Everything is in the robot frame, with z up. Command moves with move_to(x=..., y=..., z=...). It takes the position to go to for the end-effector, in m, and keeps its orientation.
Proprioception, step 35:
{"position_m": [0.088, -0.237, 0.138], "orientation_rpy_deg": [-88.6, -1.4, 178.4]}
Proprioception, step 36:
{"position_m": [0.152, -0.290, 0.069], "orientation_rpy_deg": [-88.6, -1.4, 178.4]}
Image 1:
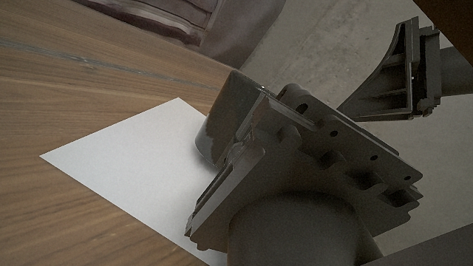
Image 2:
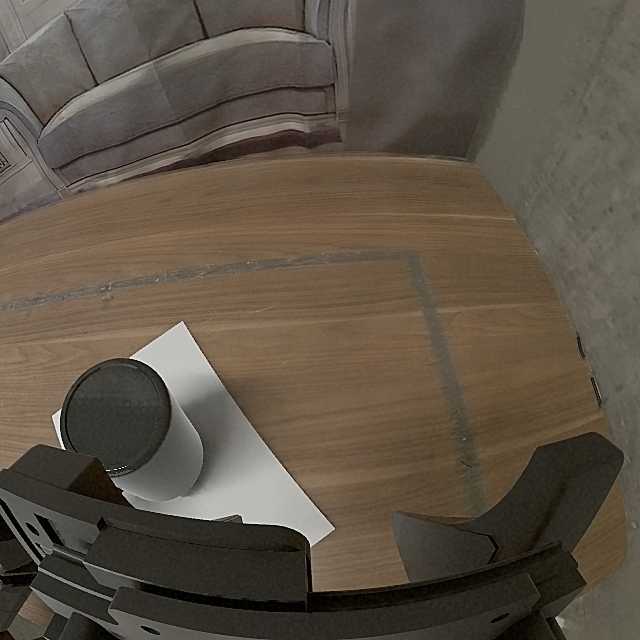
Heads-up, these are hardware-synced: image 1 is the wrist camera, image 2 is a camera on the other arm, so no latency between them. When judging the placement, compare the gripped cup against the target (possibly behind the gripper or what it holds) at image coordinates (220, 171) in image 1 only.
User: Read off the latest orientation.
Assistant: [-88.6, -1.4, 178.4]
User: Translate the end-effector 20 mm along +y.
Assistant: move_to(x=0.152, y=-0.270, z=0.069)
